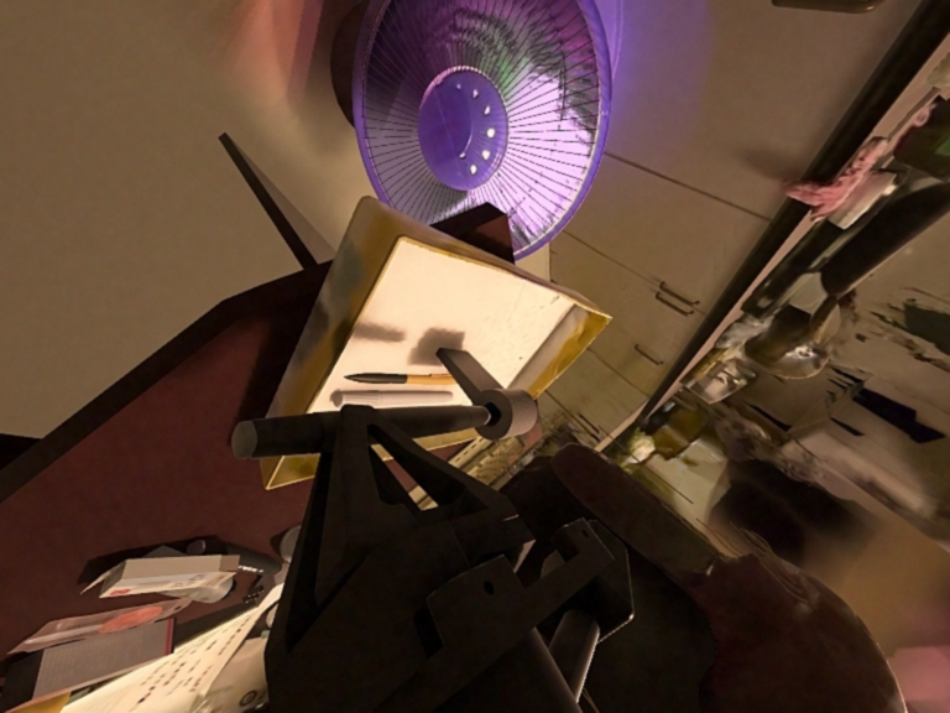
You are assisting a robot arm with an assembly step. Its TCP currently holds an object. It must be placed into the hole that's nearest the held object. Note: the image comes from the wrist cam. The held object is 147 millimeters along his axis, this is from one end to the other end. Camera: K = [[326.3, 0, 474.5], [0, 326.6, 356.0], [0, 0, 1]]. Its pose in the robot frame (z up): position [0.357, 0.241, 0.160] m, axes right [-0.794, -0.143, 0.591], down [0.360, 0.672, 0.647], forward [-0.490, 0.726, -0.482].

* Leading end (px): (483, 415)
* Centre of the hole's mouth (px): (490, 414)
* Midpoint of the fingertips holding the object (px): (348, 418)
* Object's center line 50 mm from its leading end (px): (434, 420)
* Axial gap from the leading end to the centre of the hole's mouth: 18.2 mm
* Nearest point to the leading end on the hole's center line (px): (476, 416)
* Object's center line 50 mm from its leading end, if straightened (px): (434, 422)
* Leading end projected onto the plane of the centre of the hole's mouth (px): (497, 413)
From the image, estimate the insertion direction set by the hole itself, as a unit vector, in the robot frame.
[-0.83, 0.55, 0.00]
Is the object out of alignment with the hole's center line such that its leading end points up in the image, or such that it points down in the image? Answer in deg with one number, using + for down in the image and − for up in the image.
+1
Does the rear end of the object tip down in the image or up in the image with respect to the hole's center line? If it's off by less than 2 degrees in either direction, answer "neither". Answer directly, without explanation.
neither
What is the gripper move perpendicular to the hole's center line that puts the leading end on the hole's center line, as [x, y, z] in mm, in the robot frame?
[2.6, 4.0, -3.8]
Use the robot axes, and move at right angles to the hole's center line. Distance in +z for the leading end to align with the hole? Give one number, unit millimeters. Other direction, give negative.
-3.8
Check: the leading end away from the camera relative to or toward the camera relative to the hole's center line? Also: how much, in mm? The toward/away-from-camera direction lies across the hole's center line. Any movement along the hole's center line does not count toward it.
Toward, 6.1 mm
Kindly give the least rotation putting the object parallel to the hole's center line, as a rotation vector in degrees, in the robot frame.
[-1, -1, 1]
